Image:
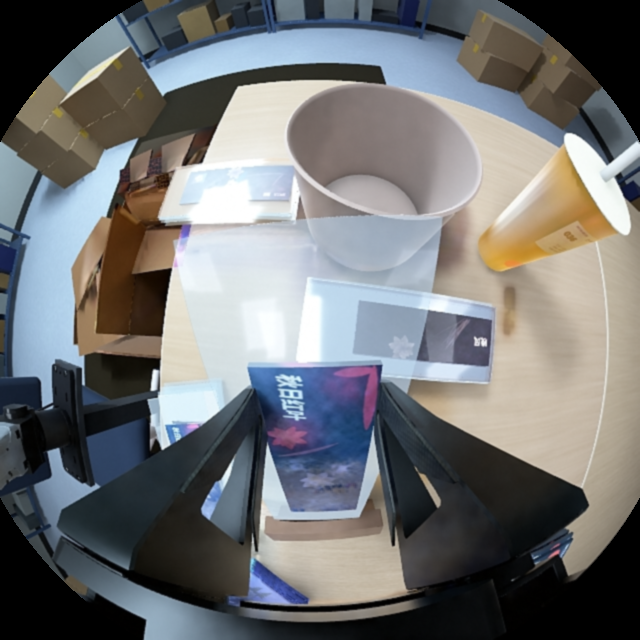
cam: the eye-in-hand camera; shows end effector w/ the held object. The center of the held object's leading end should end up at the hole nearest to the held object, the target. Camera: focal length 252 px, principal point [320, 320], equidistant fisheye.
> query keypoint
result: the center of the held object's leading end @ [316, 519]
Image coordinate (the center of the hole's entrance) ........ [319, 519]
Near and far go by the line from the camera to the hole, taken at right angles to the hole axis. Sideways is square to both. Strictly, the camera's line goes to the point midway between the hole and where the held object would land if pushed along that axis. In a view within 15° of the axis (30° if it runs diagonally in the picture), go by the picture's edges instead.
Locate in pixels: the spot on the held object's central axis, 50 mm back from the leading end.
[315, 498]
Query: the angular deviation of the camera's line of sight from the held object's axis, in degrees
18°
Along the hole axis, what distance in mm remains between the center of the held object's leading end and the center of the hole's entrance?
Hard to tell at this size: roughly 2 to 28 mm. A closer look would help.
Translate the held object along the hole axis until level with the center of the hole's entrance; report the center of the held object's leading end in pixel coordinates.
[319, 525]
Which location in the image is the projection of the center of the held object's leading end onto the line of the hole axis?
[316, 513]
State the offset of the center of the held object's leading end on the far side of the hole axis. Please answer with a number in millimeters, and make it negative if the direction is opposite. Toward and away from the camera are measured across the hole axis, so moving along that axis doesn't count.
-5
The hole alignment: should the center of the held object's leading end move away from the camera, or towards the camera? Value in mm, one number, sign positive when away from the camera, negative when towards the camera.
5
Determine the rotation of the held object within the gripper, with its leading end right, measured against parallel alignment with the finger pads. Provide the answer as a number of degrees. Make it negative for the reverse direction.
-2
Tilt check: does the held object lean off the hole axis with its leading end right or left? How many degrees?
left, 6°
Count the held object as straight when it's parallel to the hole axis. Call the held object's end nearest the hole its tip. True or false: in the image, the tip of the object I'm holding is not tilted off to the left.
False
